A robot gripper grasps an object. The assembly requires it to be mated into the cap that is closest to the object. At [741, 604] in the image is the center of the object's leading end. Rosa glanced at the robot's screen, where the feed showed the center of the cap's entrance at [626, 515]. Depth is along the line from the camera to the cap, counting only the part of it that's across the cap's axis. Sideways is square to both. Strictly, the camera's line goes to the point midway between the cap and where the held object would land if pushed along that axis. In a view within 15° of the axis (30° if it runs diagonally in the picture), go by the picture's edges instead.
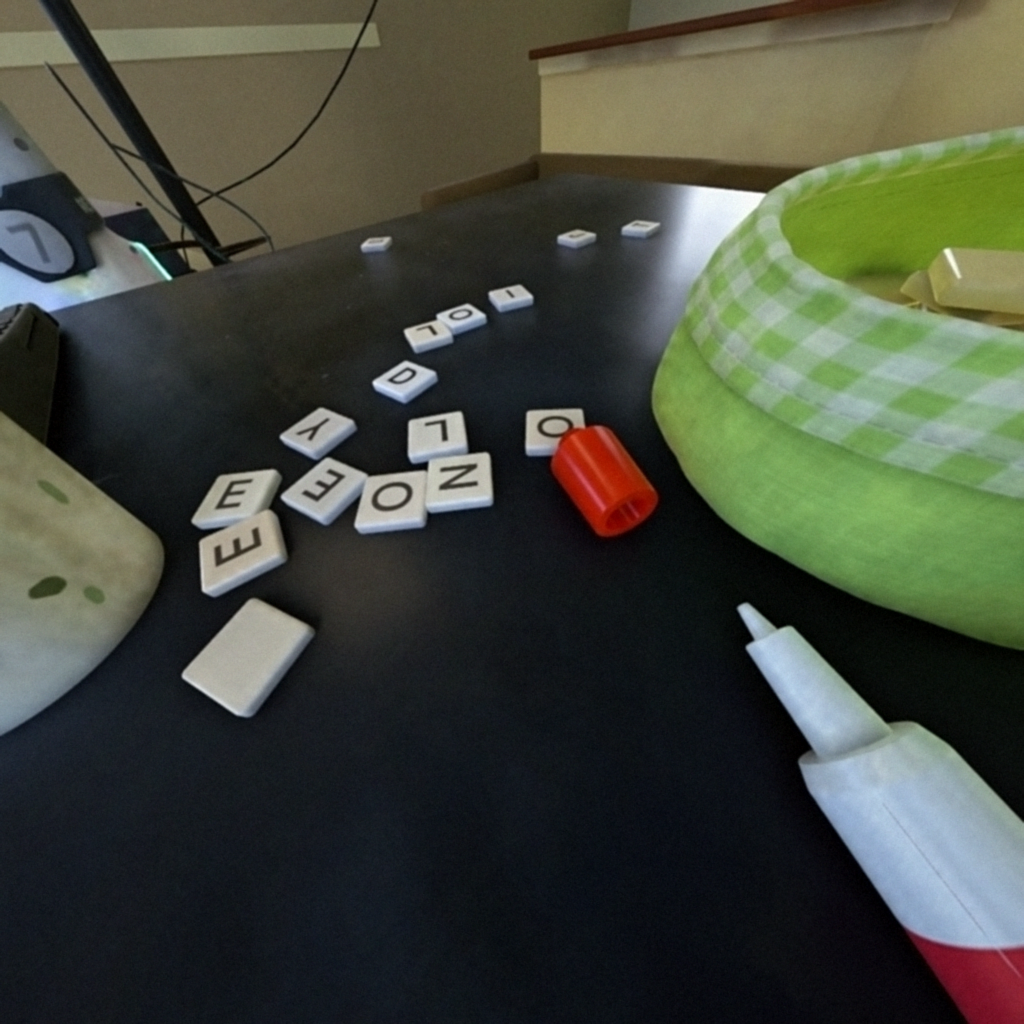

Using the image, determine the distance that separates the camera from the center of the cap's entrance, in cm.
8.2 cm
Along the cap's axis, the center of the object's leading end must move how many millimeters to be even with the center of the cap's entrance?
26.7 mm
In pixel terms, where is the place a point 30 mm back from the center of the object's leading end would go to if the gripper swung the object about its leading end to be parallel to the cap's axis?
[910, 809]
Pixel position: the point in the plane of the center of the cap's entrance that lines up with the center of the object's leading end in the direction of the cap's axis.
[656, 501]
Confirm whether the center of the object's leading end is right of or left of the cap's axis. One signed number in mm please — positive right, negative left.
7.0
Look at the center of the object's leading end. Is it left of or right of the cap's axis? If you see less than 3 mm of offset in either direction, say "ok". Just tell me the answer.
Right
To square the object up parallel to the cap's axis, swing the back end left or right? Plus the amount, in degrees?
Right, 1°
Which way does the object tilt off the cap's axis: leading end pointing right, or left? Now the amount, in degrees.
Right, 1°
